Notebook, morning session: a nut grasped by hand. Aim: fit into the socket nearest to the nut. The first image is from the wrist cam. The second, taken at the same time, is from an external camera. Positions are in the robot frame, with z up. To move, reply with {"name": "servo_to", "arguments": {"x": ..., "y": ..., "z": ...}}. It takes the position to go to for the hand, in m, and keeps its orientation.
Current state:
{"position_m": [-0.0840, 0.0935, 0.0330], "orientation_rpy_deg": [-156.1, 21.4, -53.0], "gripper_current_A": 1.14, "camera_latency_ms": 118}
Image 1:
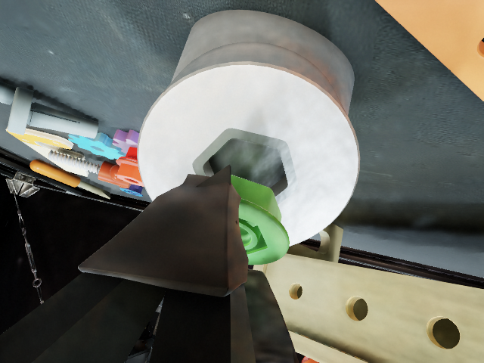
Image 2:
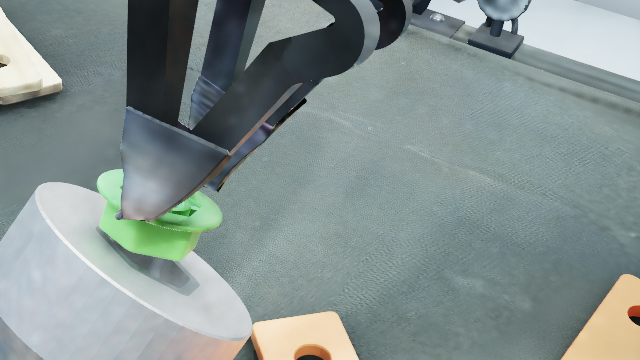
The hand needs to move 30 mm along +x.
{"name": "servo_to", "arguments": {"x": -0.0540, "y": 0.0935, "z": 0.0330}}

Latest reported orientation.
[-156.1, 21.4, -53.0]
